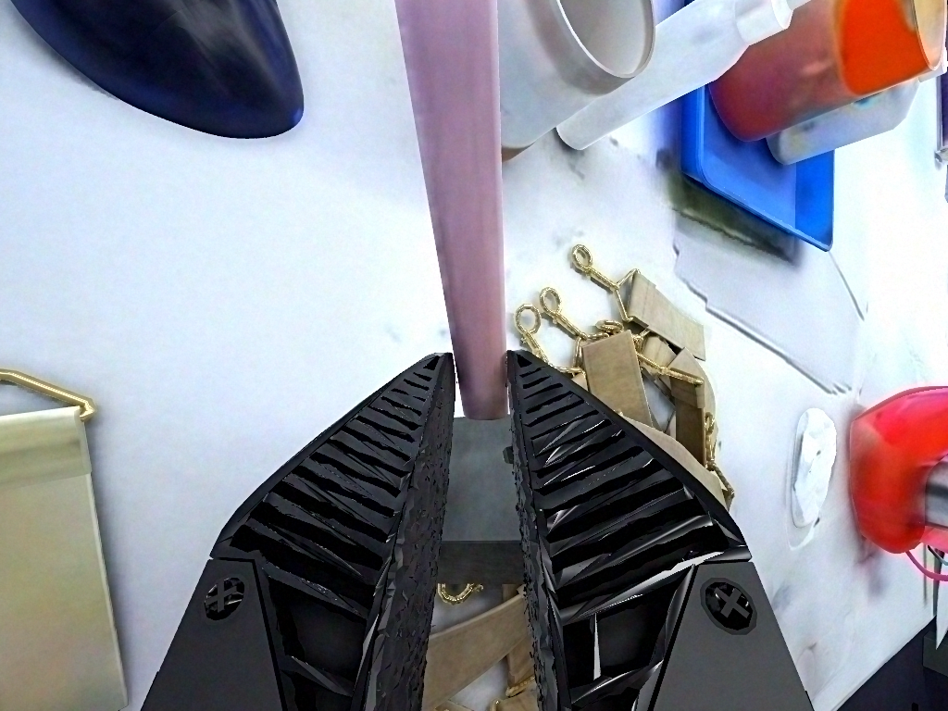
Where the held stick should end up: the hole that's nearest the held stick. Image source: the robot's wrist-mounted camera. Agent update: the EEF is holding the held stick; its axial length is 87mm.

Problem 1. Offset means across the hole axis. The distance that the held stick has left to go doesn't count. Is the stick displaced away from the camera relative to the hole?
Yes
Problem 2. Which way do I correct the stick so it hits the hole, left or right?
right
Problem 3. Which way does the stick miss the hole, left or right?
left
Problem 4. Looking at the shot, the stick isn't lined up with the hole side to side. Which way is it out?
Left
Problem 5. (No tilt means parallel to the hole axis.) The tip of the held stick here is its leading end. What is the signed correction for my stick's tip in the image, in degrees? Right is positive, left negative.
5°
